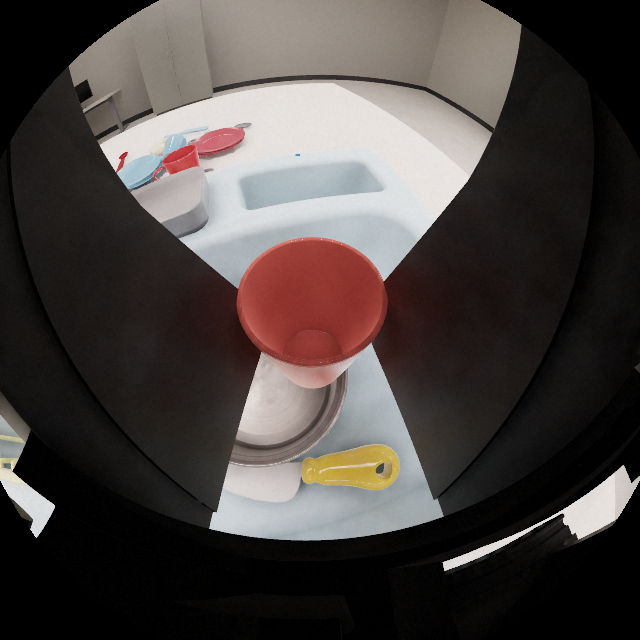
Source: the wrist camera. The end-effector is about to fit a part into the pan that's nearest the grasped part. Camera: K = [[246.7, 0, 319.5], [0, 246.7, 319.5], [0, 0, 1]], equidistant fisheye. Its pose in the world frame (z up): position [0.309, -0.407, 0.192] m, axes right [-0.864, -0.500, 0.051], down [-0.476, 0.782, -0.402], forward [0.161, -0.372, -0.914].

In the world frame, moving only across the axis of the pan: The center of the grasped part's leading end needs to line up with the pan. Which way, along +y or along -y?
+y
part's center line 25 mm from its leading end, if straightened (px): (313, 341)
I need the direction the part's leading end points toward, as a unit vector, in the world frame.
[-0.05, 0.04, -1.00]
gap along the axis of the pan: 6.8 mm
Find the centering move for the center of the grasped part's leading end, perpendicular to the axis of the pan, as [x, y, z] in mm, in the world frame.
[24.2, 21.1, 0.0]
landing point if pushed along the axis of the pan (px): (312, 361)
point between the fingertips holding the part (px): (311, 317)
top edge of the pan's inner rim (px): (259, 289)
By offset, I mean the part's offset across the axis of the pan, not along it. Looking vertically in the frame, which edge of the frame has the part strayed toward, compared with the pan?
The top edge
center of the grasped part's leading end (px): (312, 357)
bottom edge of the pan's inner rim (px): (247, 464)
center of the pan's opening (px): (250, 370)
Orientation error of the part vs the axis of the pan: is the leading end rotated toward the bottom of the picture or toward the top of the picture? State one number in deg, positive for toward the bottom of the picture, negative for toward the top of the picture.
3.3
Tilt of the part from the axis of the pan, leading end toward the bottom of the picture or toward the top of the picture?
down
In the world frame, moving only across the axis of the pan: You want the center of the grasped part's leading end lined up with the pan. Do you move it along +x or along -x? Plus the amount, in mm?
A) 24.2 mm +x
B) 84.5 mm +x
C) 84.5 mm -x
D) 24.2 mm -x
A
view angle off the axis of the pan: 17.3°
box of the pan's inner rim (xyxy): [170, 289, 343, 464]
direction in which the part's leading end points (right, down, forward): [-0.02, 0.45, 0.89]
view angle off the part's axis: 18.3°
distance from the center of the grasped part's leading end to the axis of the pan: 32.0 mm
